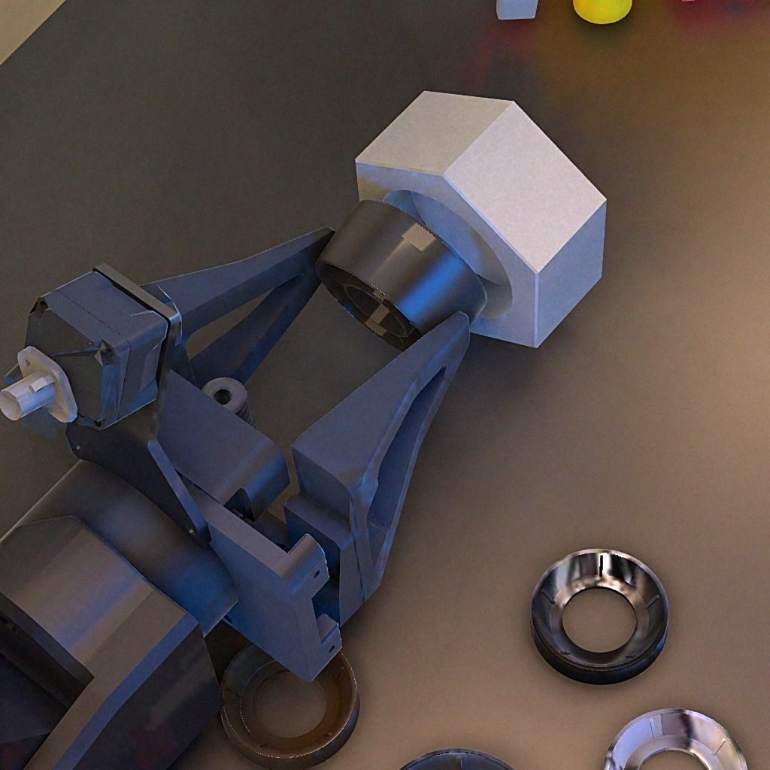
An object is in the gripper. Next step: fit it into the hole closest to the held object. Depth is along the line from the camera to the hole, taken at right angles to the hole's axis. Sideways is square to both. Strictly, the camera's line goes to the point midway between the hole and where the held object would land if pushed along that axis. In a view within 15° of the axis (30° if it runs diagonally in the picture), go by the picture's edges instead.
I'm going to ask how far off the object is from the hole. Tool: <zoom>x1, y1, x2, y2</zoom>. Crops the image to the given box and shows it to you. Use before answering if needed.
<zoom>300, 70, 620, 390</zoom>
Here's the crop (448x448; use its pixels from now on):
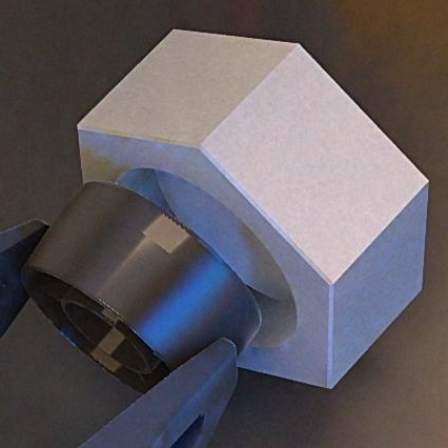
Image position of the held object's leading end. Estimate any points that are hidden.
(173, 254)
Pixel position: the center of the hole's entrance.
(203, 259)
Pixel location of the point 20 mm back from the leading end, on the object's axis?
(113, 327)
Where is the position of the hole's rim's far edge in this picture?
(167, 295)
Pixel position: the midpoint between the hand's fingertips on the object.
(137, 297)
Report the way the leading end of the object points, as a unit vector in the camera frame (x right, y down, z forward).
[0.62, -0.76, 0.21]
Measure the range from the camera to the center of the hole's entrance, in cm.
60.5 cm
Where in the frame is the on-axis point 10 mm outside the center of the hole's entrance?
(173, 290)
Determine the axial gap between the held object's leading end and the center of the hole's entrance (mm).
5.1 mm
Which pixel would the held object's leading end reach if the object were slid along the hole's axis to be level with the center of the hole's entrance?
(188, 238)
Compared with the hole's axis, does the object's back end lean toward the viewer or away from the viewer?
away
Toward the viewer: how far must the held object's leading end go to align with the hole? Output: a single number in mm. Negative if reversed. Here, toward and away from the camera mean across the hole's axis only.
-2.2
